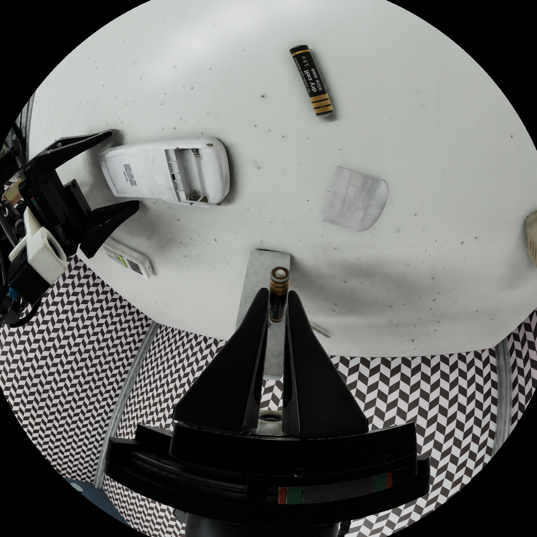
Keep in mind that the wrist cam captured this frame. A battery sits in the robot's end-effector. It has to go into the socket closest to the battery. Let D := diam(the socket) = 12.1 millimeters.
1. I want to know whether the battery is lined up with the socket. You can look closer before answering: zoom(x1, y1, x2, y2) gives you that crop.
zoom(230, 270, 330, 370)
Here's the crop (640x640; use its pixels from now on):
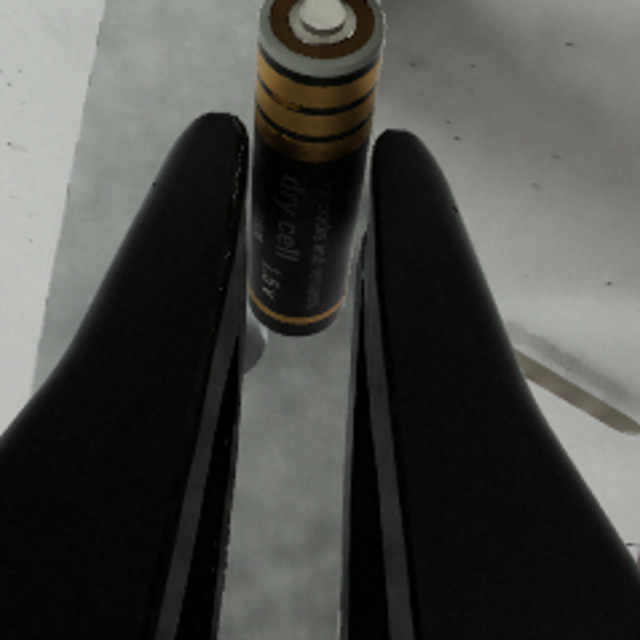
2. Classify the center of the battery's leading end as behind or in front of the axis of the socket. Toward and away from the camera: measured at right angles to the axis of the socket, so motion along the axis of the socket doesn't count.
in front
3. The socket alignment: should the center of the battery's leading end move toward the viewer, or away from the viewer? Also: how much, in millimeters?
2.9 mm away
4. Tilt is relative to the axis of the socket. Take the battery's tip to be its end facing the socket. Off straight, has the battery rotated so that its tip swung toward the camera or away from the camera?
Toward the camera
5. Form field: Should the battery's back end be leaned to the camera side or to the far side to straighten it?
The back end should be leaned 8° to the camera side.
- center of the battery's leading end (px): (295, 300)
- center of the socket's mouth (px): (215, 333)
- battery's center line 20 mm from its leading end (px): (306, 188)
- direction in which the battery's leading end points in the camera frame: [-0.02, 0.70, 0.71]
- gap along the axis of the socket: 18.3 mm
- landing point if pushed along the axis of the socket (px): (287, 361)
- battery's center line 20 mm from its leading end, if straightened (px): (307, 213)
